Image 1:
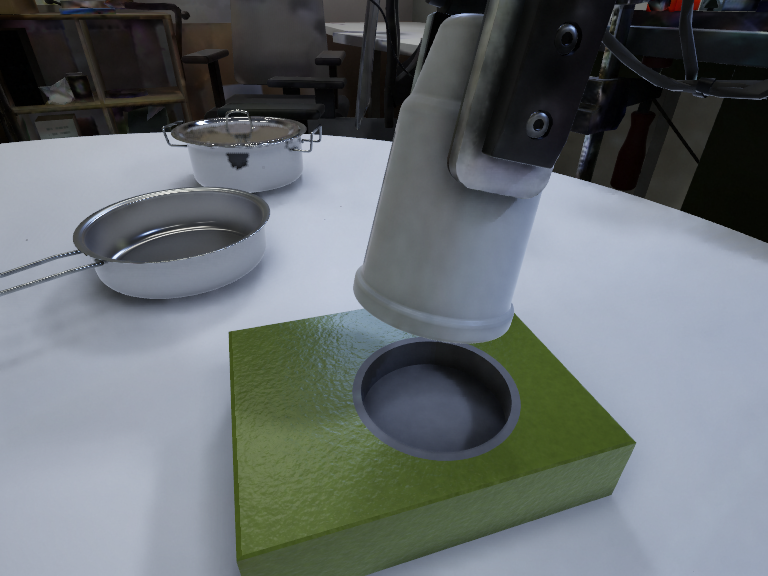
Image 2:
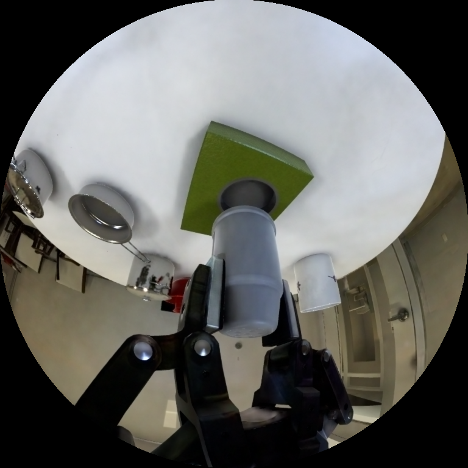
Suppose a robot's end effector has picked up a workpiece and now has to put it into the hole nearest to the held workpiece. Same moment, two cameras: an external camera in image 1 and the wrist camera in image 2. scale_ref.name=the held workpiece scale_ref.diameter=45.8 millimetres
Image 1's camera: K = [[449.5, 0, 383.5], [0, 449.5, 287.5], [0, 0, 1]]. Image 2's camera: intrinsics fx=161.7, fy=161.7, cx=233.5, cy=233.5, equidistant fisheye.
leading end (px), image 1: (430, 303)
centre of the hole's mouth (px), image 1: (435, 389)
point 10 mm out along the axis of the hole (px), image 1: (437, 365)
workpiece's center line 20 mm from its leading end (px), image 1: (447, 238)
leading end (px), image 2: (243, 231)
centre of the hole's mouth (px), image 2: (248, 202)
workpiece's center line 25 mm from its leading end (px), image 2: (245, 258)
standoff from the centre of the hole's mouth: 3.03 cm
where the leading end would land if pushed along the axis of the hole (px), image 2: (242, 202)
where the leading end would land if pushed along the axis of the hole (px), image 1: (424, 380)

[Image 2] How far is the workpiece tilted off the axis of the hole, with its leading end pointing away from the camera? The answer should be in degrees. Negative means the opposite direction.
+14

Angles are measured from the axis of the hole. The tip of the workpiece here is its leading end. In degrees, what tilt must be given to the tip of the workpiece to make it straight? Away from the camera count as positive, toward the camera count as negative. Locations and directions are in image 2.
-14°
